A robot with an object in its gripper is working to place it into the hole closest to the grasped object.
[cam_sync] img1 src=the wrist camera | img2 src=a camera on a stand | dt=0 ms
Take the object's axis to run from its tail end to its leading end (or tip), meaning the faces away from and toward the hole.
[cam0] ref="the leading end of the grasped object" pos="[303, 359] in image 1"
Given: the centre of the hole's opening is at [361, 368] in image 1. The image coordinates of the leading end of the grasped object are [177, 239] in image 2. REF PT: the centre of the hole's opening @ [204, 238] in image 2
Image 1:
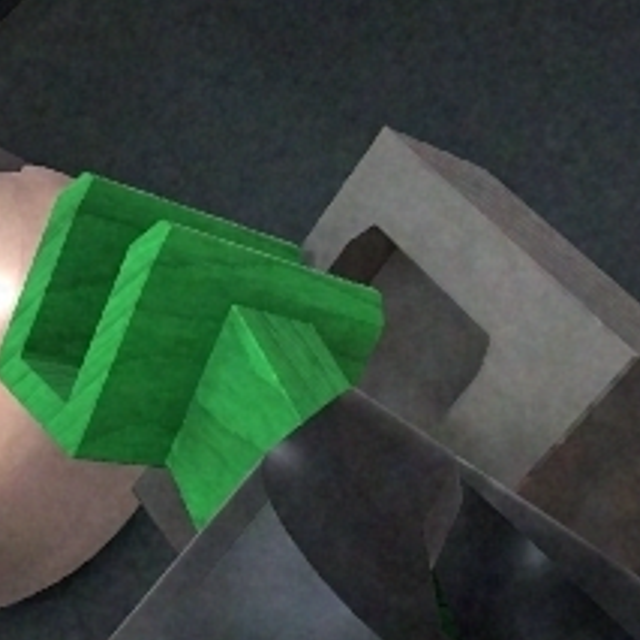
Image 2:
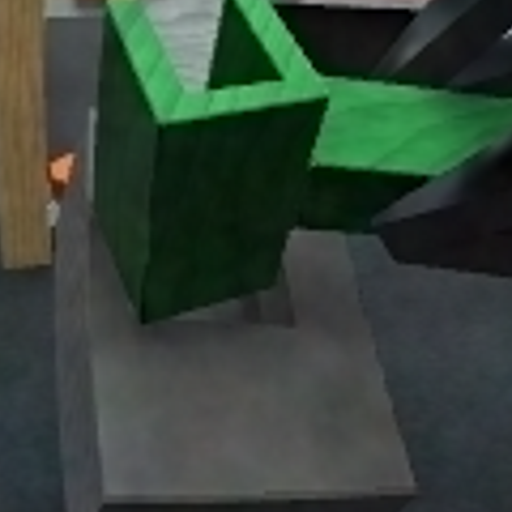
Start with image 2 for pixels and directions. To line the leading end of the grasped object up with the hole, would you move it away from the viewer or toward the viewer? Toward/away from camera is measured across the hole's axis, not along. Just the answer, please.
away

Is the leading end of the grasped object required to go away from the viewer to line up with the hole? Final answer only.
yes

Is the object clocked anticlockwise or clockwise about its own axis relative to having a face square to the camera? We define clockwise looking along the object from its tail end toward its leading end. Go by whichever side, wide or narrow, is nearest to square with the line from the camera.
anticlockwise

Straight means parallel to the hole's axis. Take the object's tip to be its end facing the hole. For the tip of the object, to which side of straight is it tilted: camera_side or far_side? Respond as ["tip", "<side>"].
["tip", "far_side"]

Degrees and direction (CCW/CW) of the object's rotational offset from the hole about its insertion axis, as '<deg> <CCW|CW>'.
16 CCW

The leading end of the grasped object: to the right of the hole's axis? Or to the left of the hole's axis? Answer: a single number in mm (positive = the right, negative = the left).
-4.3

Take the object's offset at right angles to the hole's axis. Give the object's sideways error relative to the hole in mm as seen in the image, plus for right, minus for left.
-4.3 mm

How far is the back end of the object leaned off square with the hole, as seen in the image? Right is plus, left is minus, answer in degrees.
-10°

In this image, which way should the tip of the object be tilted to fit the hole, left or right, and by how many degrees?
Left, 10 degrees
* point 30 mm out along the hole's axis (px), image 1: [227, 363]
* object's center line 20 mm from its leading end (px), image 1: [199, 335]
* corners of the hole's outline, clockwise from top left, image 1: [367, 215], [501, 346], [355, 521], [243, 386]
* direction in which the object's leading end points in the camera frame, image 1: [0.67, 0.16, 0.72]
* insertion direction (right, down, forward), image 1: [0.57, 0.03, 0.82]
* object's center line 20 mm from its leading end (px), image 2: [190, 149]
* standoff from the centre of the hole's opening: 3.9 mm
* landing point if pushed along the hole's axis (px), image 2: [171, 253]
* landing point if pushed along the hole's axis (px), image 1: [318, 360]

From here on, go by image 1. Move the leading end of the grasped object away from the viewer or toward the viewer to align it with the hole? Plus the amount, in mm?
7.7 mm toward

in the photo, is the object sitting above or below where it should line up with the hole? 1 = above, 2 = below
1

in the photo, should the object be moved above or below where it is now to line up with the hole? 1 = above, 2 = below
2
